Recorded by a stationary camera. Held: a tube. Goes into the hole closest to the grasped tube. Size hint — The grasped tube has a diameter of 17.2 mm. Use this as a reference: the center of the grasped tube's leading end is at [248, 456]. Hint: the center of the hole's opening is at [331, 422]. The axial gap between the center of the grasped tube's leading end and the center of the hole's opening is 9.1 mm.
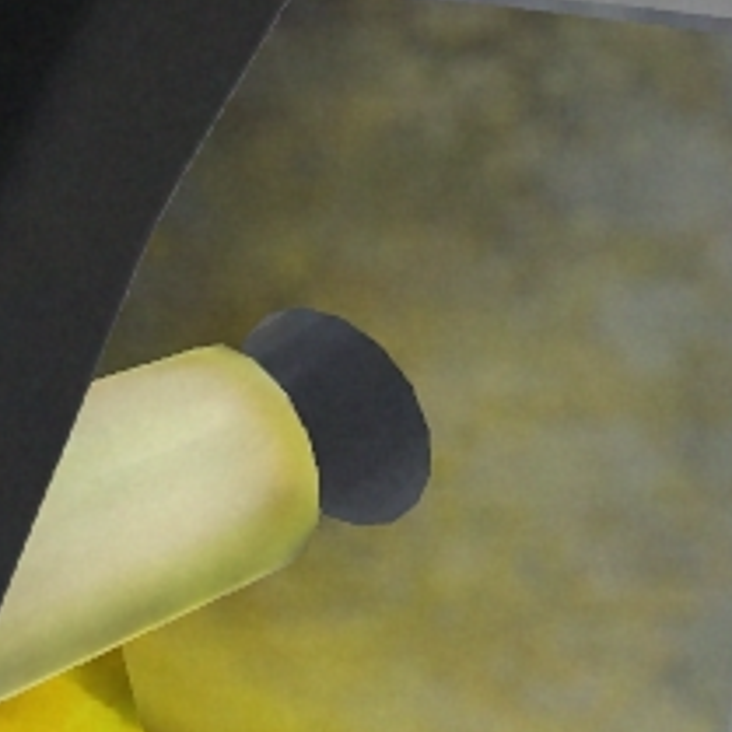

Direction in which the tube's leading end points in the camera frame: [0.68, -0.41, 0.61]
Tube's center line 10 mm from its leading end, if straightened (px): [161, 520]
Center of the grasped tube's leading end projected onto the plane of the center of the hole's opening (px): [318, 405]

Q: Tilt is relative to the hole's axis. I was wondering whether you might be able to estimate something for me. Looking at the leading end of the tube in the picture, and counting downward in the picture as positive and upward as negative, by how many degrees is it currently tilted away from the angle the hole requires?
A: +12°

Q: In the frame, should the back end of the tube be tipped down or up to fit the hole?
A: down

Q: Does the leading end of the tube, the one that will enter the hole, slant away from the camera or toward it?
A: toward

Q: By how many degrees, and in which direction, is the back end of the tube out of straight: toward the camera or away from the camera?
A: 4°, away from the camera
